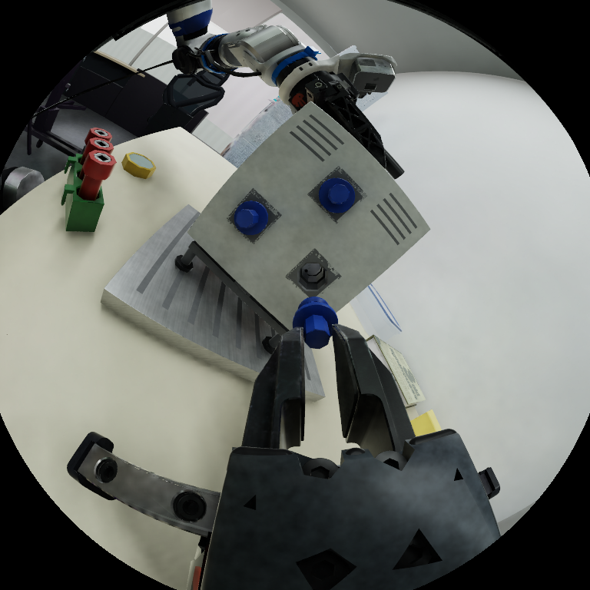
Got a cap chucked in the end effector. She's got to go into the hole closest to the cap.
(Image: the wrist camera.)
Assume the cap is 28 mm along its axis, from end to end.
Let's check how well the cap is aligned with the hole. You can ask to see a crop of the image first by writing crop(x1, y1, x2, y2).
crop(240, 240, 360, 360)
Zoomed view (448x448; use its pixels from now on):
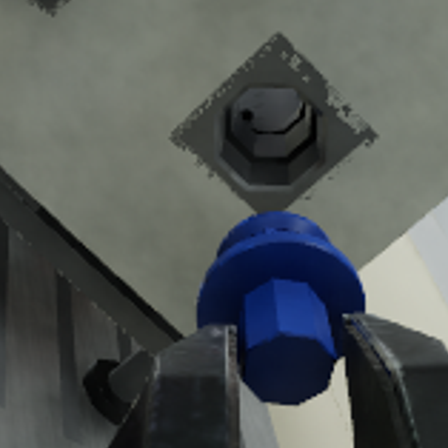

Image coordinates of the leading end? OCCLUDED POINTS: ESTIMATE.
(274,259)

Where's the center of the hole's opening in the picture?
(269,139)

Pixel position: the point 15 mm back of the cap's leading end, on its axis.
(281,313)

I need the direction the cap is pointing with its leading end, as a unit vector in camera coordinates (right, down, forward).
[0.01, -0.43, 0.90]

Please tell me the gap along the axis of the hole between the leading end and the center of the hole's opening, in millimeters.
32 mm

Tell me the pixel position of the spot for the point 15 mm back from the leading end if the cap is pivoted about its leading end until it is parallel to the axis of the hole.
(273,306)

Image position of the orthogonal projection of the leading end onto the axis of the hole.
(268,200)

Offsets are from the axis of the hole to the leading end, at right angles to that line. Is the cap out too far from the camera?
Yes

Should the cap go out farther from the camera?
No

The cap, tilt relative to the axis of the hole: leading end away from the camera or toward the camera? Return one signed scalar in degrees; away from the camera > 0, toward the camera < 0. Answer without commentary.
-4.3

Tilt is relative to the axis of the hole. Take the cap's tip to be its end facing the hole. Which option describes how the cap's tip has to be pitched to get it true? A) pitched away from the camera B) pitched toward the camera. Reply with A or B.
A

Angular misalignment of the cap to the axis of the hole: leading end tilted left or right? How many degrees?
Left, 4.0°

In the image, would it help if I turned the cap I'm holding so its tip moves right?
Yes

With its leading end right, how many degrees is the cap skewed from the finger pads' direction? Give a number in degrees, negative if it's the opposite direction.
-0.1

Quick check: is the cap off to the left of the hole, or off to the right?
It's off to the right.

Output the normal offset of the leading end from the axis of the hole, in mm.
9 mm
